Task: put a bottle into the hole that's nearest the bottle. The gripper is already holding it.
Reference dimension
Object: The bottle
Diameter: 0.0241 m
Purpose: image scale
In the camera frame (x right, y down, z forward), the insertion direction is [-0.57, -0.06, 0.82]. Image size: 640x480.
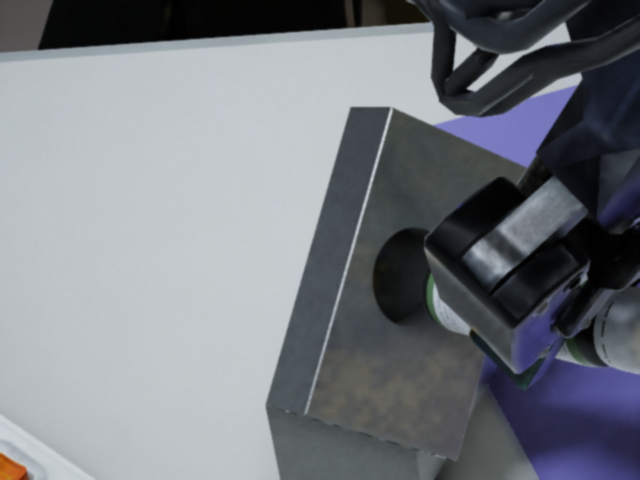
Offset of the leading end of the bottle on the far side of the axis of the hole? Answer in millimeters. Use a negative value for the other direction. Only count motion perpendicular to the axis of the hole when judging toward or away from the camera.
10
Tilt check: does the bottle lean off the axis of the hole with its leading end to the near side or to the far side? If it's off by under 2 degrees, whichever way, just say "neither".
near side
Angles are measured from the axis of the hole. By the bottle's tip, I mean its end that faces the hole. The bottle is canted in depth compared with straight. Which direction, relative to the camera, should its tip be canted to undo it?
Away from the camera
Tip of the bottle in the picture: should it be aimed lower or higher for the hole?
lower
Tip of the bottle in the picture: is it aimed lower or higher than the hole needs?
higher
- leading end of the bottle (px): (448, 286)
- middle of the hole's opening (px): (412, 277)
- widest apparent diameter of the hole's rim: 100 px
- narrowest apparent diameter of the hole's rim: 78 px
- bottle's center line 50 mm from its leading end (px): (577, 316)
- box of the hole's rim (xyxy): [372, 227, 451, 327]
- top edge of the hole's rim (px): (419, 227)
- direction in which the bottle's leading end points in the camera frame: [-0.62, -0.14, 0.78]
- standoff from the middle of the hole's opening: 4 mm
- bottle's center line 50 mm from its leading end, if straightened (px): (570, 302)
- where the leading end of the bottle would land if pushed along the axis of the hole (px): (438, 285)
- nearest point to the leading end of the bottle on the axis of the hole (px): (422, 278)
